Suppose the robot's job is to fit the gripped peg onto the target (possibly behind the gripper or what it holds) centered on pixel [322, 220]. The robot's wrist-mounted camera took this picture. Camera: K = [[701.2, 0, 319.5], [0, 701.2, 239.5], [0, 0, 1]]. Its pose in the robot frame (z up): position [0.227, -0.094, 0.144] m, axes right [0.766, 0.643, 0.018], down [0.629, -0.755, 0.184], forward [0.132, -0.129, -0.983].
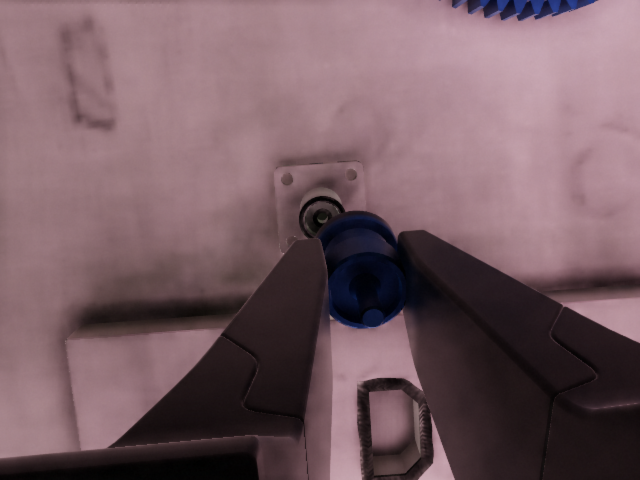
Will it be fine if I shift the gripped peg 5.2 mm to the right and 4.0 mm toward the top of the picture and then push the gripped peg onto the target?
No. That move goes the wrong way. Swing the gripped peg's back end 3 deg to the left and 15 deg toward the top of the picture, pivoting on its leading end. Shift the gripped peg 5.2 mm to the left and 4.0 mm toward the top of the picture. Then slide it straight on.

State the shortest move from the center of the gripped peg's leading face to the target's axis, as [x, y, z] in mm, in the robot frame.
[-6.6, -0.3, 0.0]

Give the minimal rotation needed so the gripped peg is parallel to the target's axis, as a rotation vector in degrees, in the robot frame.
[-9, -12, 0]

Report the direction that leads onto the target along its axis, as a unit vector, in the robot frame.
[0.00, 0.00, -1.00]

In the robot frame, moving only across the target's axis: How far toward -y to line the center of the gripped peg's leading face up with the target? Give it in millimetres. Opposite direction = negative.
0.3

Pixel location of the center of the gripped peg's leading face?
(354, 248)

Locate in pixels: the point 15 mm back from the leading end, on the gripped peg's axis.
(366, 292)

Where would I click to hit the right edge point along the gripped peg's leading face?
(396, 247)

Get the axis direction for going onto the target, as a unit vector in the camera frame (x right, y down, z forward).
[-0.02, -0.18, 0.98]

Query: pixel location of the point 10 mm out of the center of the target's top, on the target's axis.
(324, 229)

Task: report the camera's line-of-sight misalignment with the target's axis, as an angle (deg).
9 deg

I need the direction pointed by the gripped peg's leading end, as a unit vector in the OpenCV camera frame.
[-0.07, -0.43, 0.90]

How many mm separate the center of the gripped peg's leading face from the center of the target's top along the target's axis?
Hard to tell when looking along the axis: roughly 2 to 15 mm. A side view would help.

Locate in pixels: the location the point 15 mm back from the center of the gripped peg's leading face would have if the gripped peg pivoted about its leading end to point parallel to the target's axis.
(361, 268)

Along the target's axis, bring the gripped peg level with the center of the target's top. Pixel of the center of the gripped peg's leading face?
(352, 242)

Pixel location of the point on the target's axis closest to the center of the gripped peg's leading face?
(323, 225)

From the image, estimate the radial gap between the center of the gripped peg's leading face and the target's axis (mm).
6.6 mm
